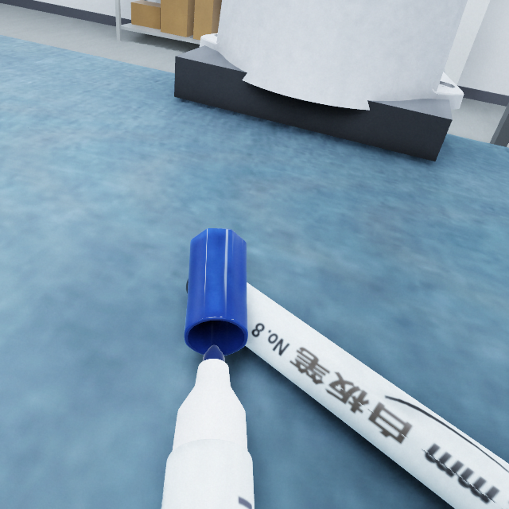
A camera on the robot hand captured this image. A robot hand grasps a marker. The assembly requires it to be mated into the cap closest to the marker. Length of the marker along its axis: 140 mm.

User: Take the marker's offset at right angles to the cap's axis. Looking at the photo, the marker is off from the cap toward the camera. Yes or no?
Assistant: Yes
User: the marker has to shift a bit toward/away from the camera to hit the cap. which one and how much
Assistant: away, 2.0 mm
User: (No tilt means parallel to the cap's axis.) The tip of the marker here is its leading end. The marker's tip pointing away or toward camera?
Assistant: away
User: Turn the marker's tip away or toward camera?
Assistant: toward
